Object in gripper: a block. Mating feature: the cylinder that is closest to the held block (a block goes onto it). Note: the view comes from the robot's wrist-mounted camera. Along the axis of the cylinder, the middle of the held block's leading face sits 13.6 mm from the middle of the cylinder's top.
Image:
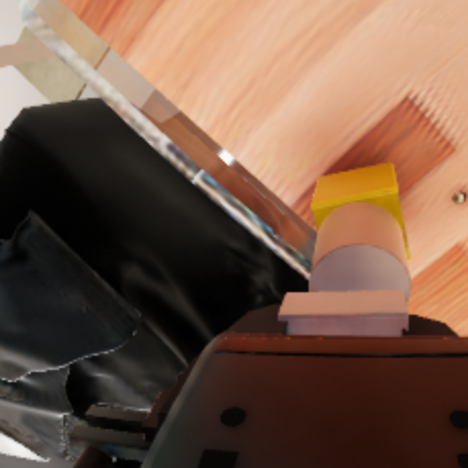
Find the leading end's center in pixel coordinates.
(345, 342)
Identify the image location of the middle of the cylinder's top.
(359, 290)
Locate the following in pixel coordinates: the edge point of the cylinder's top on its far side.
(358, 330)
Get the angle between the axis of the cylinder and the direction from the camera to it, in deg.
33°
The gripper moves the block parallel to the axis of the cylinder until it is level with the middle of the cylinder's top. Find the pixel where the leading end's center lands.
(347, 311)
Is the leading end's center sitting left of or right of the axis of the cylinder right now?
Left
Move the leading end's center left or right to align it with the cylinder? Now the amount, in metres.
Right, 0.003 m
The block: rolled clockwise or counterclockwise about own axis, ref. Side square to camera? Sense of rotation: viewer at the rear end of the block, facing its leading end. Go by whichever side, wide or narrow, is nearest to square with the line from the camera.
Counterclockwise
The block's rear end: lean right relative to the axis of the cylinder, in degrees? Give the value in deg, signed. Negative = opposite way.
0
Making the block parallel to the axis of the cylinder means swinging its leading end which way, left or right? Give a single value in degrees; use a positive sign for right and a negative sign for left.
0
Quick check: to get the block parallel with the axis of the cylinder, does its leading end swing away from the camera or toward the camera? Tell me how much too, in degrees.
Toward, 13°
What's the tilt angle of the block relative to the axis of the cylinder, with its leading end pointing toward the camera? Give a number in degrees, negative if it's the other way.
-13
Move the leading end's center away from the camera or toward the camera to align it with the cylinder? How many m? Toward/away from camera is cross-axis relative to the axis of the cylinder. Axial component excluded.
Toward, 0.008 m
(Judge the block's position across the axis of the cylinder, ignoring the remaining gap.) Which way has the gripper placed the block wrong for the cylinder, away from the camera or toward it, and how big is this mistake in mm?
Away from the camera, 8 mm.
